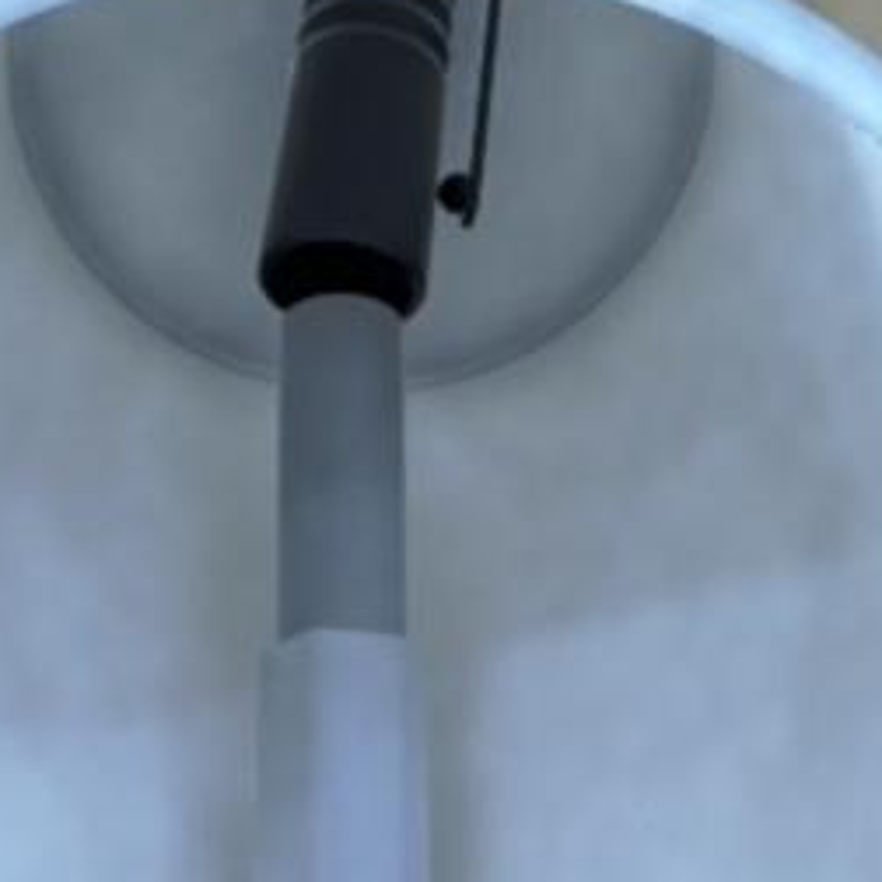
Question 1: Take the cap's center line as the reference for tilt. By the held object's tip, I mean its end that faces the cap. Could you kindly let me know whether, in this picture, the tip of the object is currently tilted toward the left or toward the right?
The tip is tilted toward the left.
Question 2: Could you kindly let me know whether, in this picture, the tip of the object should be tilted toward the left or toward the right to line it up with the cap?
The tip should be tilted toward the right.
